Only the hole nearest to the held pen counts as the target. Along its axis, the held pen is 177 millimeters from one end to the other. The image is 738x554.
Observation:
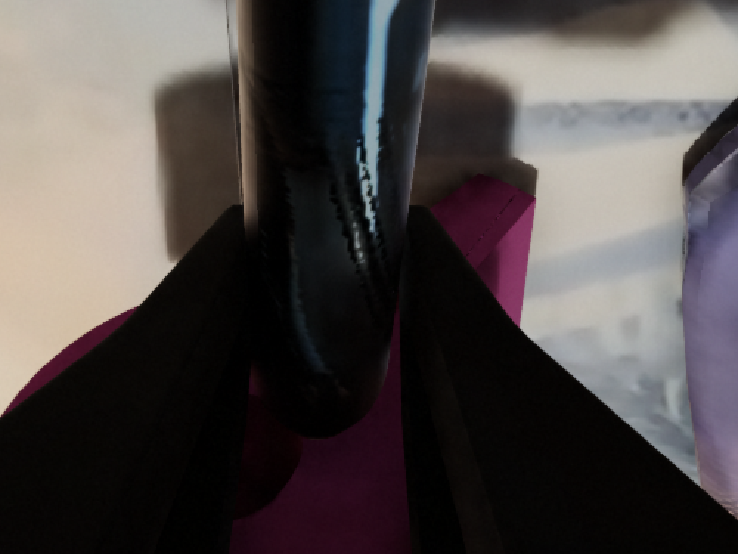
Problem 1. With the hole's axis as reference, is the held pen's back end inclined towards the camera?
Yes
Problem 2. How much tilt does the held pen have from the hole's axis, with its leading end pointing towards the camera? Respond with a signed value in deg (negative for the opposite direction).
-8
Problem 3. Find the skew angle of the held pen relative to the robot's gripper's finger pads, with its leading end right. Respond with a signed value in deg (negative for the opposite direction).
-1
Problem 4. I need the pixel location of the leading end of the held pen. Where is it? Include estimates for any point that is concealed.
(316, 388)
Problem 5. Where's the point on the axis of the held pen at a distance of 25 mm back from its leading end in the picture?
(319, 261)
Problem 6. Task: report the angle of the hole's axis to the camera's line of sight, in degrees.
39
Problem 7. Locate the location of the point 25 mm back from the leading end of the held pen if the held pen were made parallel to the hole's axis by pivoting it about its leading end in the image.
(317, 238)
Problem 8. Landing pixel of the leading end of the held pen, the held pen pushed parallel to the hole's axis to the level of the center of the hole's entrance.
(316, 450)
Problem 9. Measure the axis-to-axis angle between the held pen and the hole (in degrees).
8
